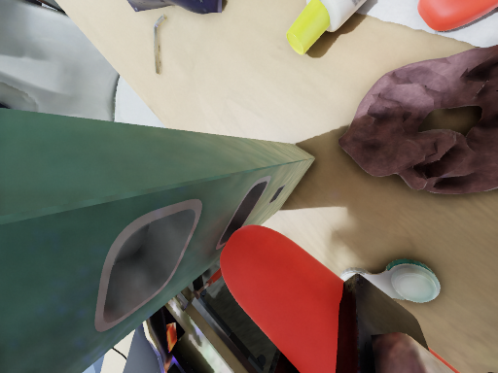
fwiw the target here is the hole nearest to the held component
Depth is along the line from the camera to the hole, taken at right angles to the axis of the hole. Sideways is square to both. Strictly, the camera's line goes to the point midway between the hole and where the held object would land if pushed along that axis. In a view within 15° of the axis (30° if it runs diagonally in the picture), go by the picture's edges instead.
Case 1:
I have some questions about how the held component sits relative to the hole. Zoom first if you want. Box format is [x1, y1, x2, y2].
[100, 133, 340, 373]
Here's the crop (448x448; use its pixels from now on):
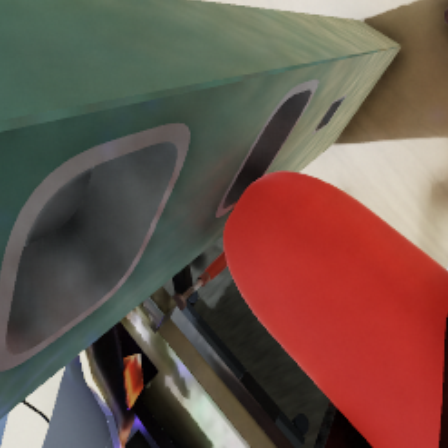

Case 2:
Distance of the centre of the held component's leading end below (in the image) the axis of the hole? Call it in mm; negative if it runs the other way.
13

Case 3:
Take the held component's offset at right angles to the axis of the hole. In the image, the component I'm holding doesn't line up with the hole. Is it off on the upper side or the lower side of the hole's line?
lower

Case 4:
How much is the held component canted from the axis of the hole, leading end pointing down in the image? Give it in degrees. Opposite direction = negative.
1
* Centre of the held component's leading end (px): (242, 200)
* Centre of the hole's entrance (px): (266, 151)
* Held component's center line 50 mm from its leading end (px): (412, 359)
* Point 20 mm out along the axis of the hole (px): (328, 205)
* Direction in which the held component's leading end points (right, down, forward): [-0.76, -0.58, 0.30]
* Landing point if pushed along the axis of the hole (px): (235, 194)
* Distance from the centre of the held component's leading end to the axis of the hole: 14 mm
